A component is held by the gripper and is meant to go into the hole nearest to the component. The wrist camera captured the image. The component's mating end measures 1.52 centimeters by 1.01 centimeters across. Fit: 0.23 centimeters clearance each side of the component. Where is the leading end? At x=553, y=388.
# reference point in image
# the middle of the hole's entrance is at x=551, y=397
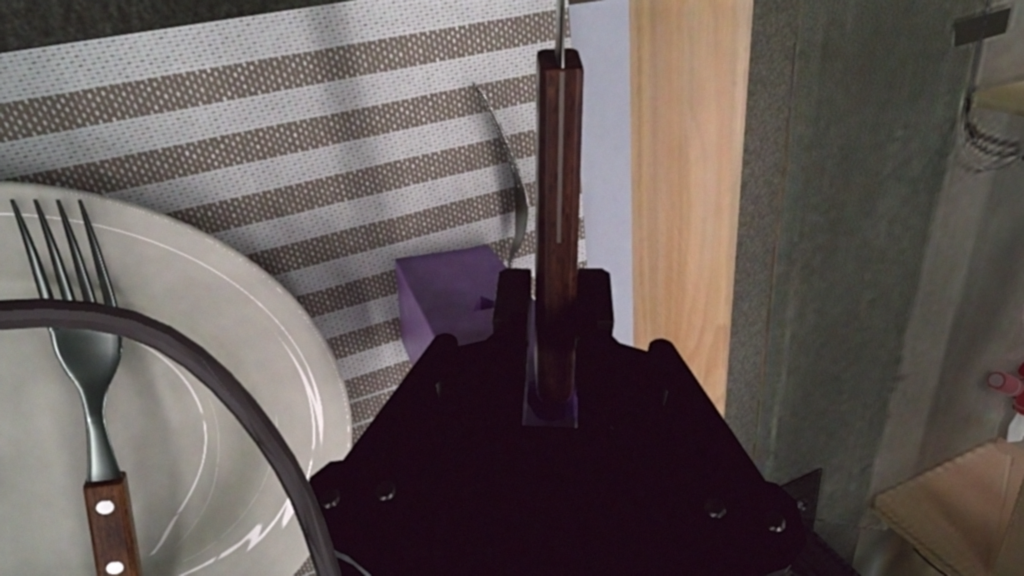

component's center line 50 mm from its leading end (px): x=556, y=241
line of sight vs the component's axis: 44°
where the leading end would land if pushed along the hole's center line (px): x=552, y=398
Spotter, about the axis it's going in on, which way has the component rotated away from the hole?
Clockwise
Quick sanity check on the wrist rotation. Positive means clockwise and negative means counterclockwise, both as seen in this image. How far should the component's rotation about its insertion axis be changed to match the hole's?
-19°
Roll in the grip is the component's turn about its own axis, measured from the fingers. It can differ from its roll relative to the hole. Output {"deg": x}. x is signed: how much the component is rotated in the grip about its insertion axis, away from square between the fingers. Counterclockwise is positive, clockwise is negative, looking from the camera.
{"deg": 5}
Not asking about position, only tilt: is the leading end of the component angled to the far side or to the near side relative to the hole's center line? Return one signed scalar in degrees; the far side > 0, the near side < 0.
11
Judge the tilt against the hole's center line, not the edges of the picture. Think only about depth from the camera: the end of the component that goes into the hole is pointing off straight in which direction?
Away from the camera
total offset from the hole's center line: 0 mm
